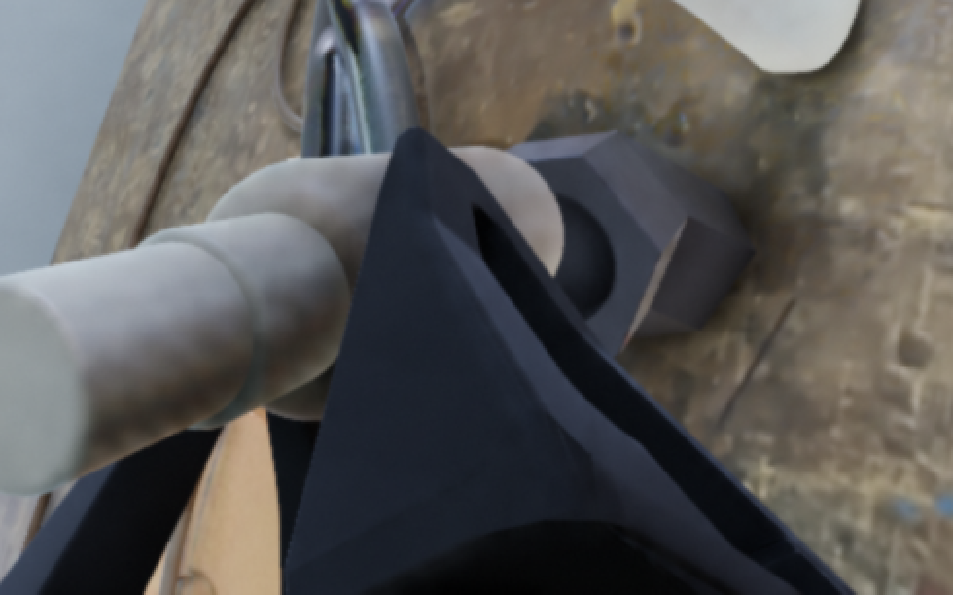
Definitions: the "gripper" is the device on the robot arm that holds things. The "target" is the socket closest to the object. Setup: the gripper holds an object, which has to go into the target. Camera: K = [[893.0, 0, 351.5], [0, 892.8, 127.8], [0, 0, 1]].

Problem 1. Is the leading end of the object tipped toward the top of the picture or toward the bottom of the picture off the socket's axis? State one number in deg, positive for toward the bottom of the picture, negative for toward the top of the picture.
+9

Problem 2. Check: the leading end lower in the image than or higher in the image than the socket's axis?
Higher
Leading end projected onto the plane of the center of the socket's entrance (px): (543, 188)
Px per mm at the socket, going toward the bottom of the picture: 4.1

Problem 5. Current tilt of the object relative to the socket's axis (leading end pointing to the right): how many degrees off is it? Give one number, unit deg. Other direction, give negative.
-2

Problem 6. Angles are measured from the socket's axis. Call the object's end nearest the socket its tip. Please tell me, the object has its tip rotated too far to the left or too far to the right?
Too far to the left.
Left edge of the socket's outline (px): (474, 249)
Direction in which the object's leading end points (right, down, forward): [0.45, 0.00, 0.89]
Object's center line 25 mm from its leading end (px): (434, 246)
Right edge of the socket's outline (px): (615, 272)
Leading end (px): (481, 230)
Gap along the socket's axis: 38.8 mm
